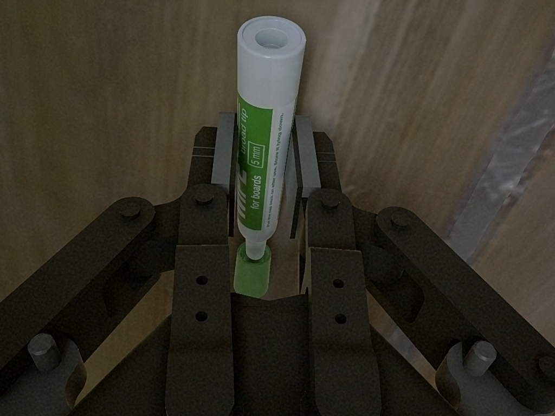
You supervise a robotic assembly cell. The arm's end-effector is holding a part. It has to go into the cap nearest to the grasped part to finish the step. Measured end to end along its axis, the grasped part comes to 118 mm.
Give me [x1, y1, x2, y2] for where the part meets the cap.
[190, 200, 300, 310]
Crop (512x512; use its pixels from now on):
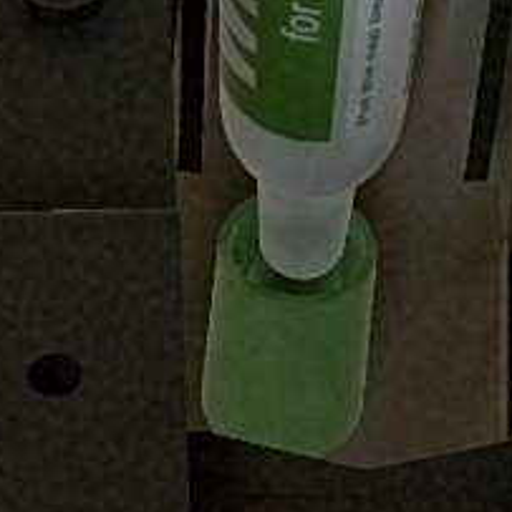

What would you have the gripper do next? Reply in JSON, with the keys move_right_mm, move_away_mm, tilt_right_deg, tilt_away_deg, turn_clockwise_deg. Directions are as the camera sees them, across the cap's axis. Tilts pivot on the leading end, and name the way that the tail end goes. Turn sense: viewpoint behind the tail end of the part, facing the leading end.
{"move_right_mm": 0.5, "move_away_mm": 5.5, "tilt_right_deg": 1, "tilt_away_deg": 12, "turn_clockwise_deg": 0}

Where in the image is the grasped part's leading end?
(289, 281)

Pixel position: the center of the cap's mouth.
(298, 244)

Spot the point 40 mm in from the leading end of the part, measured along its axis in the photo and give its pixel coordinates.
(307, 37)

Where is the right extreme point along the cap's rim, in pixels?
(366, 250)

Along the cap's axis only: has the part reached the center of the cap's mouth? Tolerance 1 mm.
yes

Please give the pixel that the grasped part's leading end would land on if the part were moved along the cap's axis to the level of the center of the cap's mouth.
(289, 285)
